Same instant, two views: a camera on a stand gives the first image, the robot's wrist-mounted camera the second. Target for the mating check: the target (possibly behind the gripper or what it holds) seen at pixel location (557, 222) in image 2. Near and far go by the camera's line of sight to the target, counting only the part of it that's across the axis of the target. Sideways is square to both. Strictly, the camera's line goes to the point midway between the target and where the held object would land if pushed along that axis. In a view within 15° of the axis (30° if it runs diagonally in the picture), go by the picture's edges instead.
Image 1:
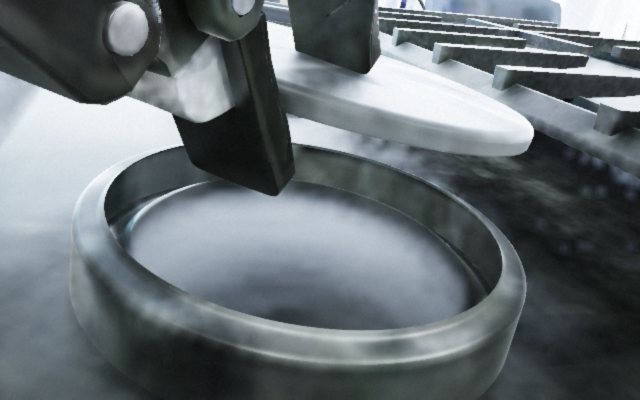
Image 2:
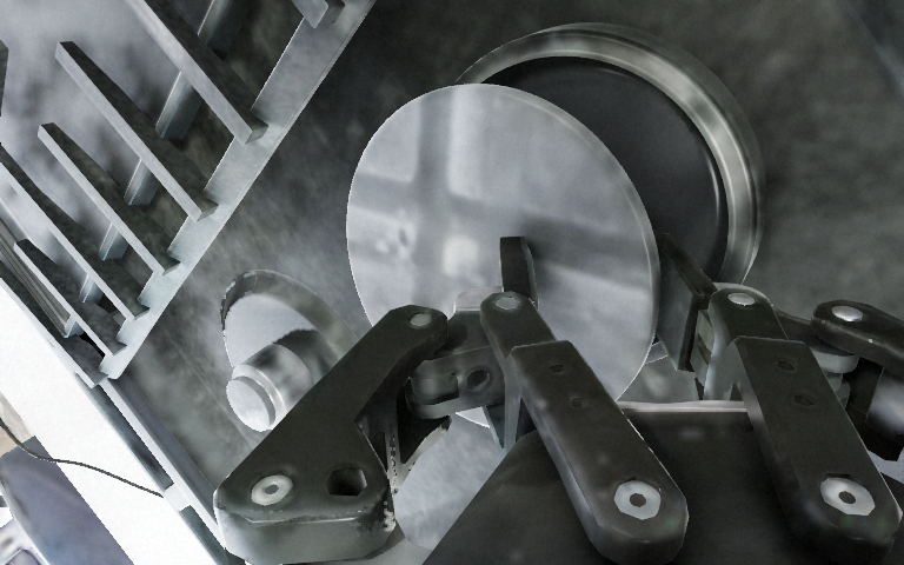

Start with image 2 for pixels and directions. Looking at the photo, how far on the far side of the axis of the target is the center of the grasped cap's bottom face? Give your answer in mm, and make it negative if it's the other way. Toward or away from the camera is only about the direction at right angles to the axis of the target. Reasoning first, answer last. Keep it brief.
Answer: Image 2: leading end at (483, 269), target at (557, 222)
Image 1: leading end at (328, 79), target at (308, 207)
Let g be the gap along the axis, d the offset away from image 2's camera, and s the offset downward in image 2
s ≈ -3.8 mm
In image 2 it looks 26.8 mm out along the axis: 0.51 g + 0.86 d + 0.02 s = 26.8
In image 1 it looks 36.3 mm out along the axis: 0.91 g + 0.38 d - 0.16 s = 36.3
Solving: g = 34.8 mm, d = 10.6 mm
Final answer: 10.6
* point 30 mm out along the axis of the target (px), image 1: (326, 104)
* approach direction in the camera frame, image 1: [-0.17, 0.90, 0.40]
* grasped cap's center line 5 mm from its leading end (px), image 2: (475, 274)
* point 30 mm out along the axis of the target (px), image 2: (519, 255)
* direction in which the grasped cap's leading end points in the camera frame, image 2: [0.59, -0.32, 0.74]
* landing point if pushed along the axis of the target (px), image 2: (530, 231)
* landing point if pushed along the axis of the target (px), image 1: (308, 192)
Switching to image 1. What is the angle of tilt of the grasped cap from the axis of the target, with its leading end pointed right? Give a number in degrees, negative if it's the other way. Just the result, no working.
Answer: -6
